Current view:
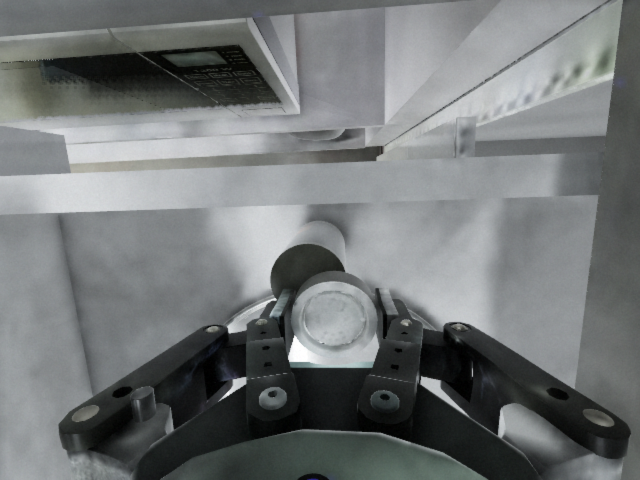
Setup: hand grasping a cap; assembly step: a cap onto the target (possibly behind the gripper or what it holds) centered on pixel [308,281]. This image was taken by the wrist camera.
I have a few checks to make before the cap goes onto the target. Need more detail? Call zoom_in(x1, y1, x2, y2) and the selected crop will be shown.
zoom_in(210, 160, 450, 400)
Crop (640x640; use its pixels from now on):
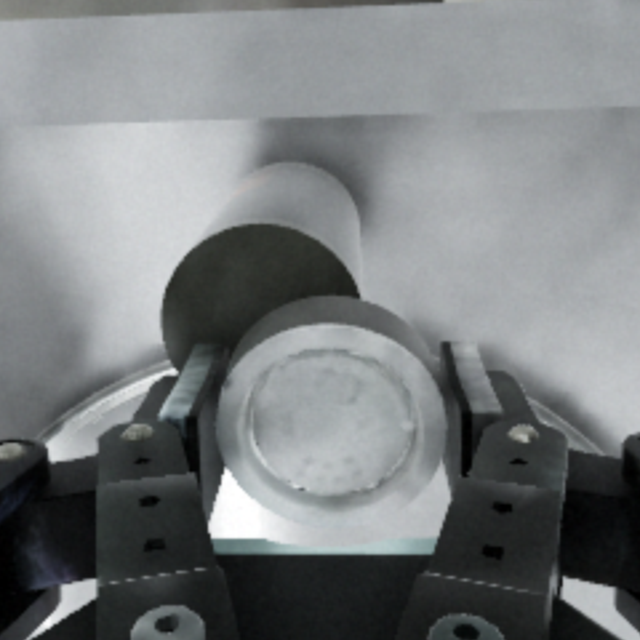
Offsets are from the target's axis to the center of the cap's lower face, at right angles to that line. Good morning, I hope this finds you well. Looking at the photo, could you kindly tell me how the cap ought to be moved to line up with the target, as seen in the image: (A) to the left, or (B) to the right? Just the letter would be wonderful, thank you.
A
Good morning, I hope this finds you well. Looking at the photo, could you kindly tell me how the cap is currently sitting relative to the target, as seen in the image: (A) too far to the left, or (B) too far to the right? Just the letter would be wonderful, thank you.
B
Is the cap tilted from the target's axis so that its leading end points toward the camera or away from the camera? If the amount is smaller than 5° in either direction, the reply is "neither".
toward
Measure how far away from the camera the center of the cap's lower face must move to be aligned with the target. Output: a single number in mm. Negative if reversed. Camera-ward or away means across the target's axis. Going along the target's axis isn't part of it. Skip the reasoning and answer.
-9
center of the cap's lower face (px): (332, 394)
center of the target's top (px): (262, 323)
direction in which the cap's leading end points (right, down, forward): [0.06, -0.31, 0.95]
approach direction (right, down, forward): [0.05, -0.19, 0.98]
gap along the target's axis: 9 mm
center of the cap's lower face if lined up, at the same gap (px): (257, 338)
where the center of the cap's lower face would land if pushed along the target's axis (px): (332, 376)
